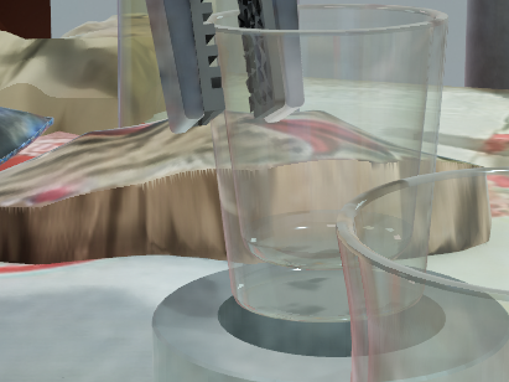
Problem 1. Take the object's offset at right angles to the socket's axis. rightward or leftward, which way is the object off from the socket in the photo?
leftward

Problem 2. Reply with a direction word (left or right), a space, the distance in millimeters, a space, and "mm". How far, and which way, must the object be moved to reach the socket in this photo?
right 0.7 mm

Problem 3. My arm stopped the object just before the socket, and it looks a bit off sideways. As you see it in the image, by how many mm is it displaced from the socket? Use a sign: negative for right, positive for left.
+0.7 mm

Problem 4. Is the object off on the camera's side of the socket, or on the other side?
the other side

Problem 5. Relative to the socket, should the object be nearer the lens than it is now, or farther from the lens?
Nearer

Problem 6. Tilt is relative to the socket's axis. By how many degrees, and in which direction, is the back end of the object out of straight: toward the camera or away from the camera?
3°, away from the camera

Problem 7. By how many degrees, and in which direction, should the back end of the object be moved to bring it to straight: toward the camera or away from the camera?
3°, toward the camera

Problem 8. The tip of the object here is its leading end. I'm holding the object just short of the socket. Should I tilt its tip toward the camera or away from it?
Away from the camera.
